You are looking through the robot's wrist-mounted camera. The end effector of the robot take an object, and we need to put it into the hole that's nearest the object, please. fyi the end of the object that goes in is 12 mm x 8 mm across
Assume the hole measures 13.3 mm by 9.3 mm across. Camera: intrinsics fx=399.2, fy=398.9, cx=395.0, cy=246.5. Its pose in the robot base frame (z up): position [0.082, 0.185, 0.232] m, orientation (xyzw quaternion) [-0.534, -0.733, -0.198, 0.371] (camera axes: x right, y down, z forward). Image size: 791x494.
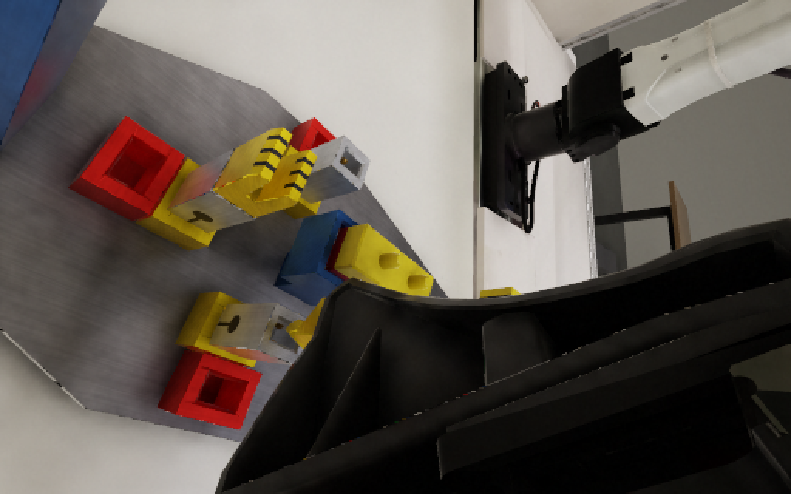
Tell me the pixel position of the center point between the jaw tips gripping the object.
[382, 306]

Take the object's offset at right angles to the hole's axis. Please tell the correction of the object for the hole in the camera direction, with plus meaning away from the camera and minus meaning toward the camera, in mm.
-2 mm

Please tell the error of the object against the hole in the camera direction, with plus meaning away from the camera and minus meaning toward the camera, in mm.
+2 mm

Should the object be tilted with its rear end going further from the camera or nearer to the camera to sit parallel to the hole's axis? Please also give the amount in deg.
1 deg further

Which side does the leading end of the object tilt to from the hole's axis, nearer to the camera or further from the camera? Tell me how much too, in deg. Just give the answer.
1 deg further

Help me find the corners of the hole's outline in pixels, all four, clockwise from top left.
[278, 317], [304, 329], [295, 352], [269, 340]

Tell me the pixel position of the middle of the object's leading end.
[296, 335]

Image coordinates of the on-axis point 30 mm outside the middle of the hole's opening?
[332, 337]

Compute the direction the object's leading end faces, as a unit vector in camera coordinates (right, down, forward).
[-0.75, 0.17, 0.64]

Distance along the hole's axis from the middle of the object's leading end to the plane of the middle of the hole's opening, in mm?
3 mm

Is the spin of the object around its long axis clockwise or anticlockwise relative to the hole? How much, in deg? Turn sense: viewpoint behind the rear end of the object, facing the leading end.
21 deg clockwise

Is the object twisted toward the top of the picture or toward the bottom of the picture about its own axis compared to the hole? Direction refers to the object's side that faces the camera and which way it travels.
Up

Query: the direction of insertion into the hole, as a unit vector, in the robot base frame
[0.00, 0.00, -1.00]

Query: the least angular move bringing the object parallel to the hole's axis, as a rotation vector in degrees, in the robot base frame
[-1, 3, 0]

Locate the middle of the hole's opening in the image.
[287, 334]

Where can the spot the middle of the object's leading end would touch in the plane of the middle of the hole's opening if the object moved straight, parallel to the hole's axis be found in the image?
[292, 335]

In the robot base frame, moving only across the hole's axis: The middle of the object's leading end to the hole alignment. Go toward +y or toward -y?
-y

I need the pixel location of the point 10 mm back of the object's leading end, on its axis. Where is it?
[310, 335]

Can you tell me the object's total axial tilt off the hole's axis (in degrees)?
3
